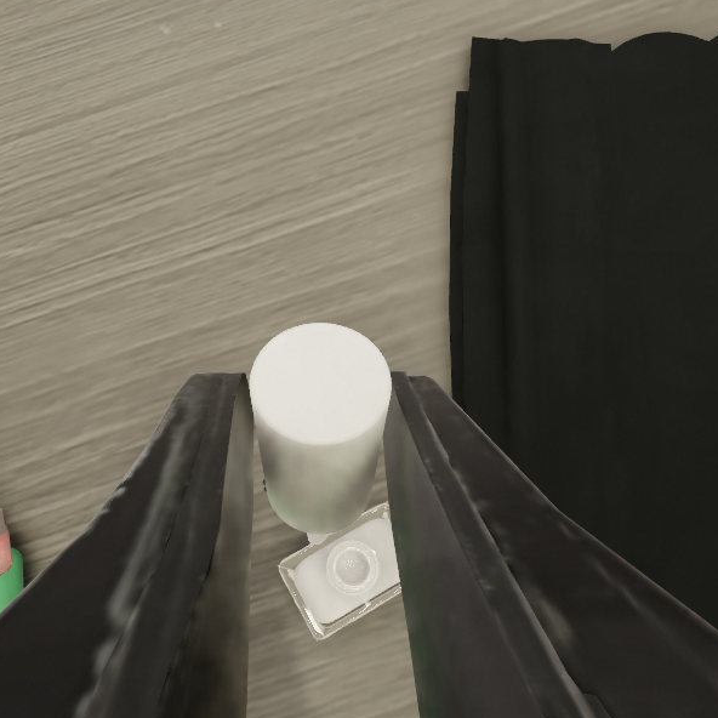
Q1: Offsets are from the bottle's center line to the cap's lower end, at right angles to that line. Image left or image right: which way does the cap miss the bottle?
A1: Image left

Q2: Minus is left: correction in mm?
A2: 5.9 mm

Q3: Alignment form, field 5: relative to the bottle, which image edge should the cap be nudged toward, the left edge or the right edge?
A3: Right edge

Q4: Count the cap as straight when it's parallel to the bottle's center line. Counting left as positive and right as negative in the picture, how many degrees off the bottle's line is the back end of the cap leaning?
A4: -4°

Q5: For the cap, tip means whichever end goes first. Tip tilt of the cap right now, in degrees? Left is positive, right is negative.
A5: +4°

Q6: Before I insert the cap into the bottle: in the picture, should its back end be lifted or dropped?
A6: Dropped

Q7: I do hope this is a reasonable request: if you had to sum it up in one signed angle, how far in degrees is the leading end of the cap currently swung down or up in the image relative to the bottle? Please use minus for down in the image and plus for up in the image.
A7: -13°

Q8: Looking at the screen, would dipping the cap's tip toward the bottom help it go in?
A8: No

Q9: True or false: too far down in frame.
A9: False
